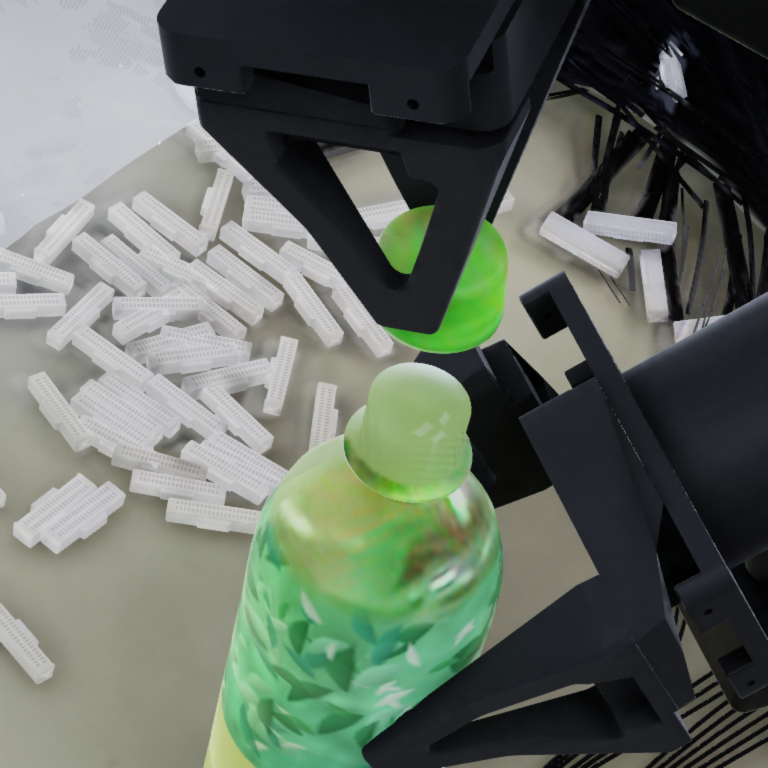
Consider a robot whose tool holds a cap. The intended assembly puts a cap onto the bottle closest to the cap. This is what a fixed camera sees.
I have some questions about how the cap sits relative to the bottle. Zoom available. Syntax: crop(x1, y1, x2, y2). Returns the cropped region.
crop(300, 230, 570, 500)
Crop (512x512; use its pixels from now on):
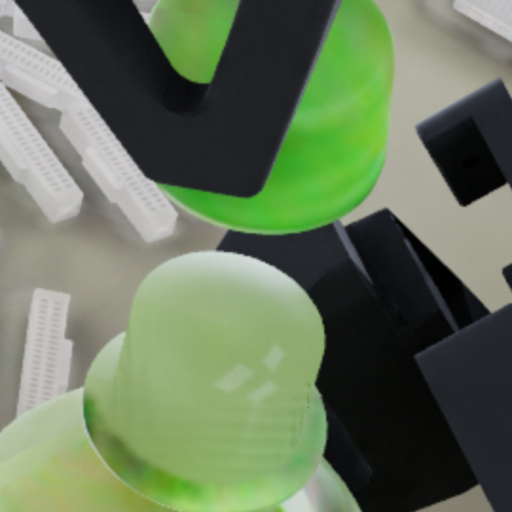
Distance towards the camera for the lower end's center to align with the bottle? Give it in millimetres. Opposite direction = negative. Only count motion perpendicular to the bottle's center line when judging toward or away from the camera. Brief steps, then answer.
Lower end at (260, 146), bottle at (228, 325)
Gap along the axis ≈ 24.4 mm
Pushed straight on, it lands at (222, 279)
Its miss has a component of 43.1 px farther from the camera
Scale that way ≈ 6.0 px/mm
Offset = 43.1 / 6.0 = 7.2 mm
Answer: 7.2
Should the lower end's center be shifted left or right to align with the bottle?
Right
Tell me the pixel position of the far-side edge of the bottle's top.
(249, 255)
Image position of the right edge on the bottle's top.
(324, 354)
